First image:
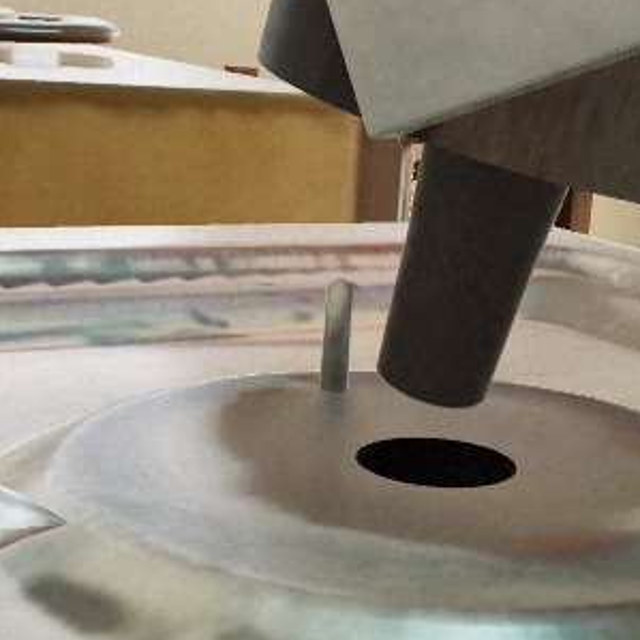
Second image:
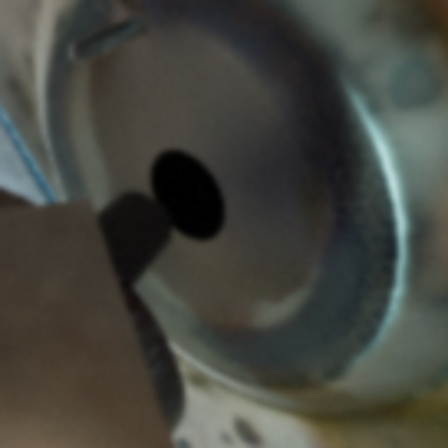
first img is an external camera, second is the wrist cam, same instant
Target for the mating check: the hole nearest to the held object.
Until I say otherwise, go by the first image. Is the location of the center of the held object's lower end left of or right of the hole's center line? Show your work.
Leading end at [429, 387], hole at [436, 461]
Gap along the axis ≈ 10.3 mm
Pushed straight in, it lands at [422, 463]
Its miss has a component of 13.6 px left
Scale that way ≈ 7.64 px/mm
Offset = 13.6 / 7.64 = 1.8 mm
Final answer: Left
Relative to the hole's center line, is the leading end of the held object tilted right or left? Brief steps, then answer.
Leading end at [429, 387]
30 mm back along its center line: [496, 166]
If it were straight, that would be at [449, 155]
The difference has a component of 48.5 px right
At about 8.01 px/mm, that's 48.5 / 8.01 = 6.1 mm
Its back end leans asin(6.1 / 30) = 12° that way, so its leading end points left
Final answer: Left
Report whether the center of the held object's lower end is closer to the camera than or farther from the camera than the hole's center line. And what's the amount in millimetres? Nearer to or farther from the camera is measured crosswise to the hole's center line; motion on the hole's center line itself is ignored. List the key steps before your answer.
The first image: leading end at [429, 387], hole at [436, 461]
The second image: leading end at [144, 218], hole at [186, 196]
Let g be the gap along the axis, d the offset away from the first image's camera, and s the offset to the right in the first image
s ≈ -1.8 mm
In the first image it looks 9.4 mm out along the axis: 0.95 g + 0.3 d = 9.4
In the second image it looks 9.5 mm out along the axis: 0.79 g - 0.48 d - 0.38 s = 9.5
Solving: g = 10.3 mm, d = -1.4 mm
Final answer: Closer, 1.4 mm
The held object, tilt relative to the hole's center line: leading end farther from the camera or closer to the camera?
Farther
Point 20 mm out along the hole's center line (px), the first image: [449, 312]
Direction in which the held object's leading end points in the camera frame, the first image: [-0.29, 0.93, 0.24]
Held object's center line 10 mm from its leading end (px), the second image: [117, 246]
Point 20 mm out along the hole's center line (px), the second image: [117, 237]
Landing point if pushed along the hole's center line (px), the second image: [179, 197]
